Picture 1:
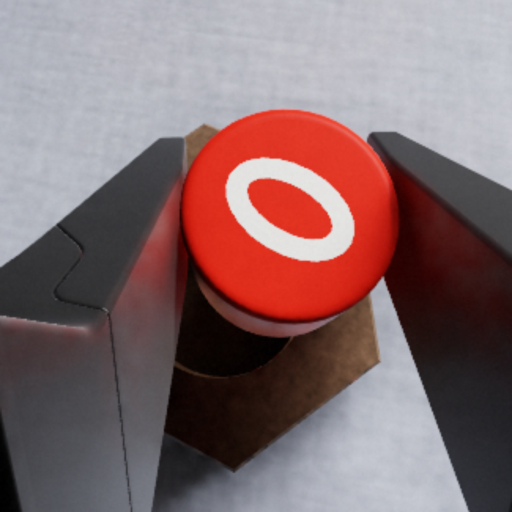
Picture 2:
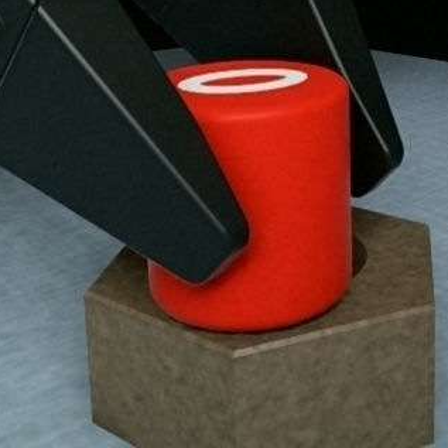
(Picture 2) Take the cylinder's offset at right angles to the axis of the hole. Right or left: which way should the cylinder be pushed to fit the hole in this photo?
It should be pushed to the right.

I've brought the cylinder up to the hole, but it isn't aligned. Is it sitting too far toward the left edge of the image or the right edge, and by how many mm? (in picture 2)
The left edge, 3 mm

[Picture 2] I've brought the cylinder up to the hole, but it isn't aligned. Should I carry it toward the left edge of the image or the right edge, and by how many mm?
The right edge, 3 mm

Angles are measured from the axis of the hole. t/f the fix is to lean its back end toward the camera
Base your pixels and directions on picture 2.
false

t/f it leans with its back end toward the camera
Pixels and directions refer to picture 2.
true

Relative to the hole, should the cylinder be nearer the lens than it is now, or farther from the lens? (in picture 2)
Farther

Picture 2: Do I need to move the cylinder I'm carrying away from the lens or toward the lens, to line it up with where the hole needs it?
I need to move it away from the lens.
